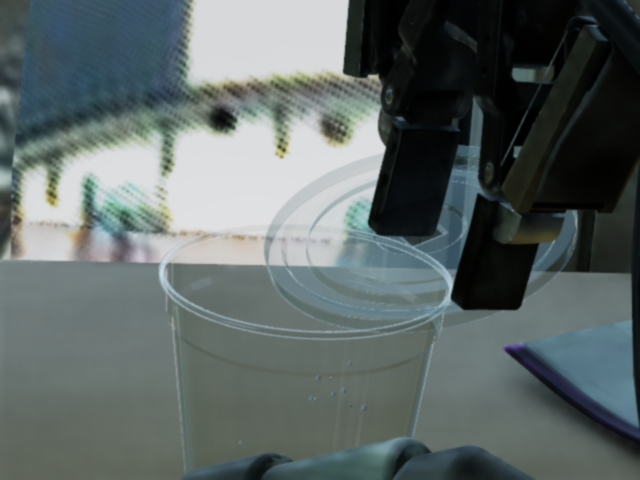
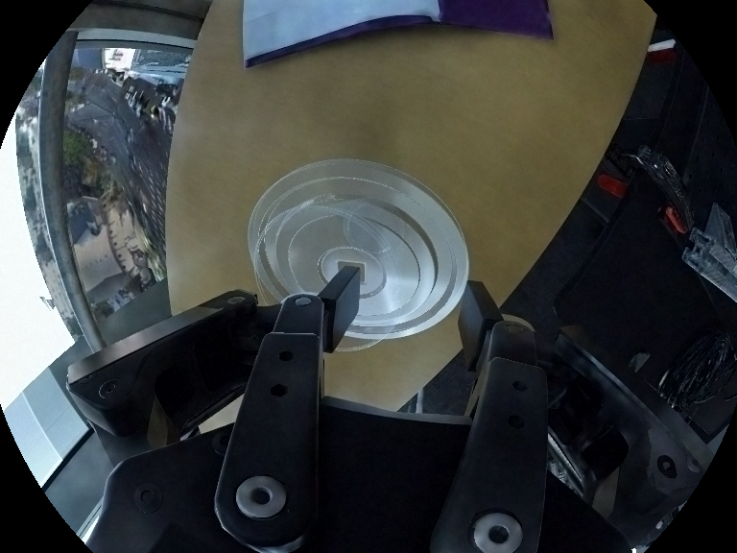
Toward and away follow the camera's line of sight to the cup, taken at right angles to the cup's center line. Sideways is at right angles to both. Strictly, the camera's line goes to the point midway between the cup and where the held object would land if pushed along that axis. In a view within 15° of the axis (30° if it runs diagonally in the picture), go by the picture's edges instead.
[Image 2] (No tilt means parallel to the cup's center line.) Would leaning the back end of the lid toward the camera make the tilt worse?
No

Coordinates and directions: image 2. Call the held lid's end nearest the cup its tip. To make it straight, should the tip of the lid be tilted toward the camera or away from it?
The tip should be tilted 10° away from the camera.

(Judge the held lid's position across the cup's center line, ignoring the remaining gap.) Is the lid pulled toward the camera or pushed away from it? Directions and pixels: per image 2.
pulled

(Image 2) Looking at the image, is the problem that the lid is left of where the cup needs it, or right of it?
It's right of it.

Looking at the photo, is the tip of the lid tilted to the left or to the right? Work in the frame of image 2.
To the left.

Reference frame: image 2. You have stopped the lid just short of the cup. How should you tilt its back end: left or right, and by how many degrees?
Left, 14°
